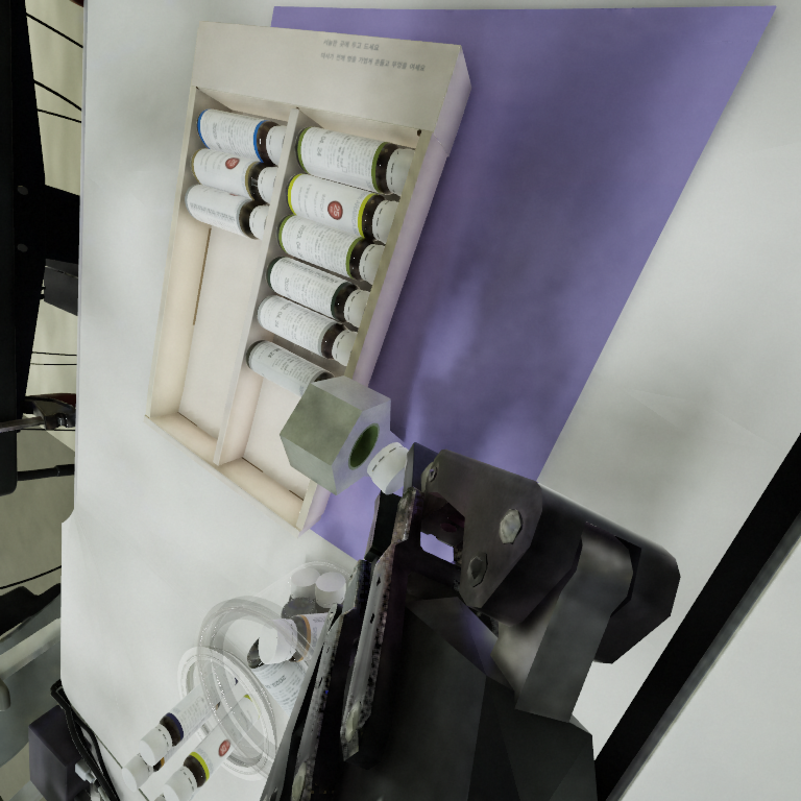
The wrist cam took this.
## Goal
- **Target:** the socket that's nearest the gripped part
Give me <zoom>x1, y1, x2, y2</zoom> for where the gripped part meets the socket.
<zoom>330, 400, 440, 510</zoom>
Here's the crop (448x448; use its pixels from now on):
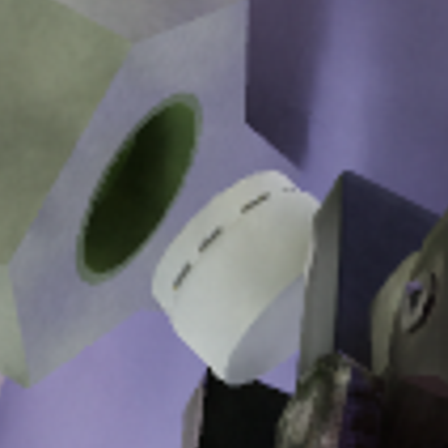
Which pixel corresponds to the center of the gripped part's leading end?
(220, 236)
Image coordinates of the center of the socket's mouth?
(141, 188)
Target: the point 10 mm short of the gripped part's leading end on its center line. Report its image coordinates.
(275, 296)
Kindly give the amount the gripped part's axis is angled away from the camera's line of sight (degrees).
69.1°
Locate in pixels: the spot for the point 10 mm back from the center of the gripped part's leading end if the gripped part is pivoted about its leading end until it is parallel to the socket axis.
(291, 277)
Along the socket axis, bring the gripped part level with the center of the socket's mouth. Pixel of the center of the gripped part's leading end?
(140, 191)
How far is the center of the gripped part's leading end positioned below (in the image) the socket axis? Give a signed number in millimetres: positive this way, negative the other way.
+0.3
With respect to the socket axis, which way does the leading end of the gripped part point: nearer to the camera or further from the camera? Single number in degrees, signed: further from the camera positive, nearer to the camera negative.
+4.1
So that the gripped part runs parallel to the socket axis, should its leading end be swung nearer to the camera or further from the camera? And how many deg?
Nearer, 4.1°
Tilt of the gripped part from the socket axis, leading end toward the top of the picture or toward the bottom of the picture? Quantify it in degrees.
Up, 16.0°
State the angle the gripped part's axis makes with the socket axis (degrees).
16.5°
